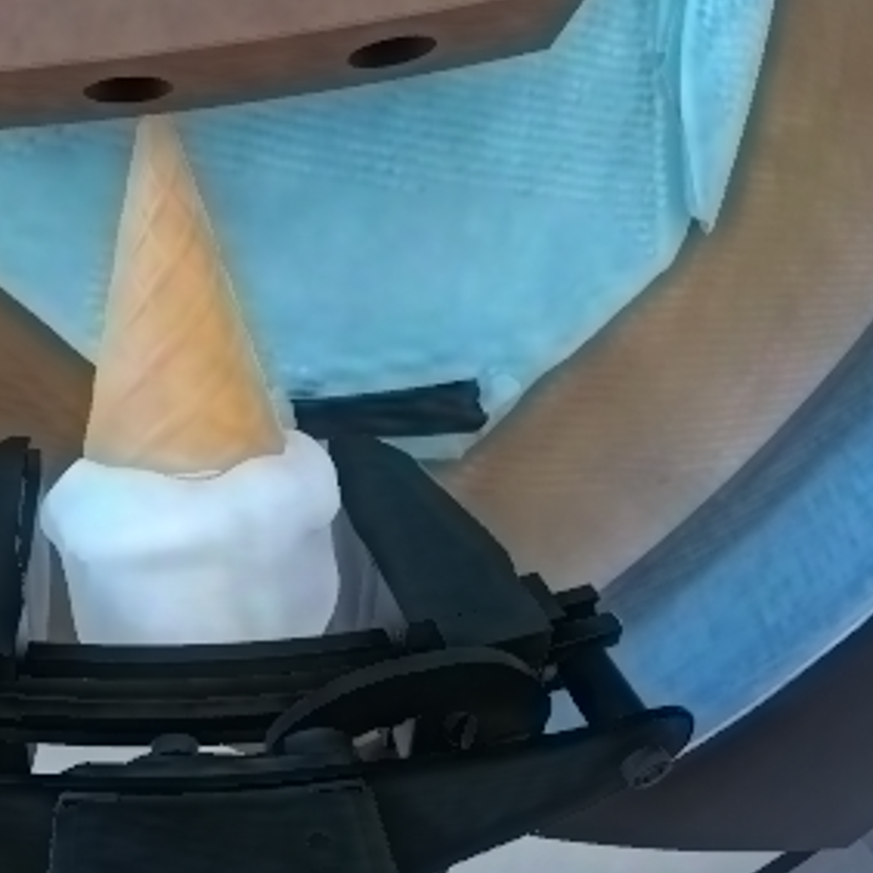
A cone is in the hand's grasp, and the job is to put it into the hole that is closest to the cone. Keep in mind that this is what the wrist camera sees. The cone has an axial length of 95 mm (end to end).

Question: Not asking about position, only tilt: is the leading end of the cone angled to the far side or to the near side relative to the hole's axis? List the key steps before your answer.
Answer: If it were straight, the cone would be seen about 75° from end-on
It's seen about 77° from end-on
Its rear end leans 77 - 75 = 2° to the far side, so its leading end points to the near side
=> Near side

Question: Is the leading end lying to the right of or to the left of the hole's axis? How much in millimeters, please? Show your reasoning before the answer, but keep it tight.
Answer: Leading end at (155, 116), hole at (128, 90)
Gap along the axis ≈ 4.0 mm
Pushed straight in, it lands at (153, 92)
Its miss has a component of 24.4 px right
Scale that way ≈ 6.4 px/mm
Offset = 24.4 / 6.4 = 3.8 mm
=> Right, 3.8 mm

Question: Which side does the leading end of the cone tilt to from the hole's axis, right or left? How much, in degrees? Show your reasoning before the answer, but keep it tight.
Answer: Leading end at (155, 116)
50 mm back along its center line: (183, 434)
If it were straight, that would be at (184, 435)
The difference has a component of 0.3 px left
At about 7.03 px/mm, that's 0.3 / 7.03 = 0.0 mm
Its rear end leans asin(0.0 / 50) = 0° that way
=> 0°
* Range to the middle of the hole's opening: 13.8 cm
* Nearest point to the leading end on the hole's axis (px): (130, 114)
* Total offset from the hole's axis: 4.2 mm
